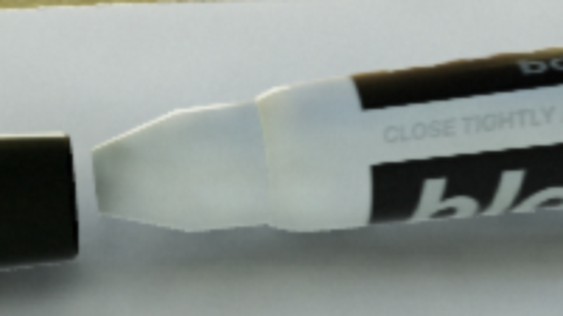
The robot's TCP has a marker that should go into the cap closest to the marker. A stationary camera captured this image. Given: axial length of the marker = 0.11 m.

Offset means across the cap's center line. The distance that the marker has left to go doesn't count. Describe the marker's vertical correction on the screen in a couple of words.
Move it down
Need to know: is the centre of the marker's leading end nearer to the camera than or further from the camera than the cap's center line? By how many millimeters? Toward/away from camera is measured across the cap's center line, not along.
Can't tell exactly from this view: probably between 15 mm nearer and 10 mm further. I'd look again from closer, or from another side.
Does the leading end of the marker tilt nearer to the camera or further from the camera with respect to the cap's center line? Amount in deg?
0 degrees
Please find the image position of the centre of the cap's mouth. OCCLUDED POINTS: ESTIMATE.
(71, 197)
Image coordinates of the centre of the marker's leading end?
(95, 181)
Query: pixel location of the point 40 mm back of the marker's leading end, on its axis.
(467, 137)
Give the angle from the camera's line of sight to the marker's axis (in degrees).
88 degrees
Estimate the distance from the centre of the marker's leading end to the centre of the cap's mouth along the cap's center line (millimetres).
3 mm
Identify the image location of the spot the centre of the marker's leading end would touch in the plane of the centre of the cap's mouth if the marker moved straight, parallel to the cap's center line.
(71, 182)
